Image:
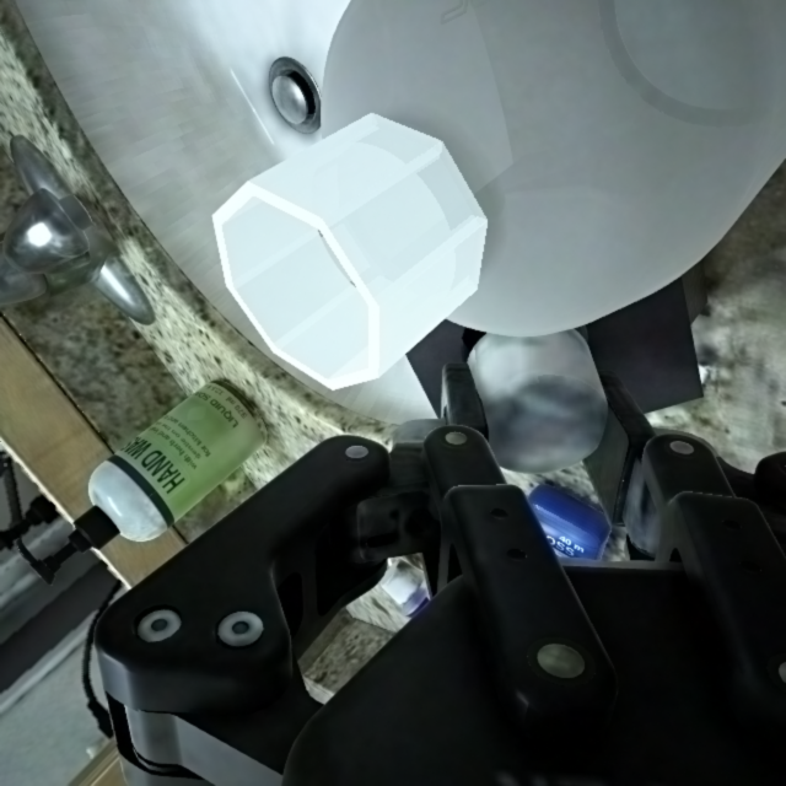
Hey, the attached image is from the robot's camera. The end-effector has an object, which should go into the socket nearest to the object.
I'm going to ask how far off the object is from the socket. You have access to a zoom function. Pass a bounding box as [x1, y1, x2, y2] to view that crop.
[400, 250, 660, 510]
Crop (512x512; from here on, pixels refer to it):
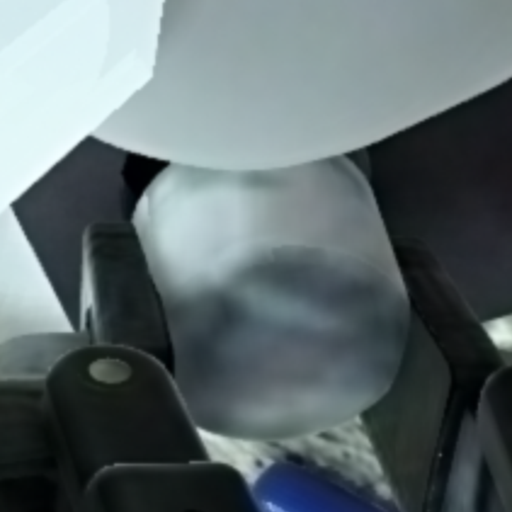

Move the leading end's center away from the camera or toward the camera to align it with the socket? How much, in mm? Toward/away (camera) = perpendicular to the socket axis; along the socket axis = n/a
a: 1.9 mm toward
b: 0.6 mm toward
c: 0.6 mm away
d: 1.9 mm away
d

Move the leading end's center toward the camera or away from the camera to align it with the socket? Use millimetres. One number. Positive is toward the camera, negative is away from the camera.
-1.9

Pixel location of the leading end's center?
[252, 234]

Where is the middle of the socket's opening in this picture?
[243, 189]

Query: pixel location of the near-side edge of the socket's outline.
[219, 84]

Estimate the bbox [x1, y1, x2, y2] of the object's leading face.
[129, 132, 376, 325]

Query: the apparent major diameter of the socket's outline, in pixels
254

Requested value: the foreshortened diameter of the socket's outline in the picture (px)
203

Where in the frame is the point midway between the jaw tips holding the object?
[246, 295]

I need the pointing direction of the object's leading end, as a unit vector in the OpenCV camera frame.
[0.02, -0.64, 0.77]

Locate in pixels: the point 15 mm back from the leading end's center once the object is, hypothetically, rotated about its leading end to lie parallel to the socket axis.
[269, 310]

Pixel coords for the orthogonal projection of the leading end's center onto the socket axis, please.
[256, 245]

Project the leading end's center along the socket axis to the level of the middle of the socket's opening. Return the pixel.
[239, 178]
